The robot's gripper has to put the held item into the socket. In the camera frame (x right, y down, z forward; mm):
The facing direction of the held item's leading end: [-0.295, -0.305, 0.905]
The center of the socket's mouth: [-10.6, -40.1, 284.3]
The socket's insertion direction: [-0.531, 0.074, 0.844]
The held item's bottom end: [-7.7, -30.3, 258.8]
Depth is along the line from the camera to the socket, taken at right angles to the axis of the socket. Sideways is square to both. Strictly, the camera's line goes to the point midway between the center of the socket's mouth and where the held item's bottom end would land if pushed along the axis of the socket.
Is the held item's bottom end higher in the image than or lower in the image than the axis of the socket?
lower

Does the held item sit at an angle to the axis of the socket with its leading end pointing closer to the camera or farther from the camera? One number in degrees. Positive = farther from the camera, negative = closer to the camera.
21

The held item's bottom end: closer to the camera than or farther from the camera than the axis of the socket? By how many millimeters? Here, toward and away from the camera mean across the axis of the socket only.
closer, 14.5 mm

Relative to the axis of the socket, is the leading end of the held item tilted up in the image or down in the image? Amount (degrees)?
up, 15°
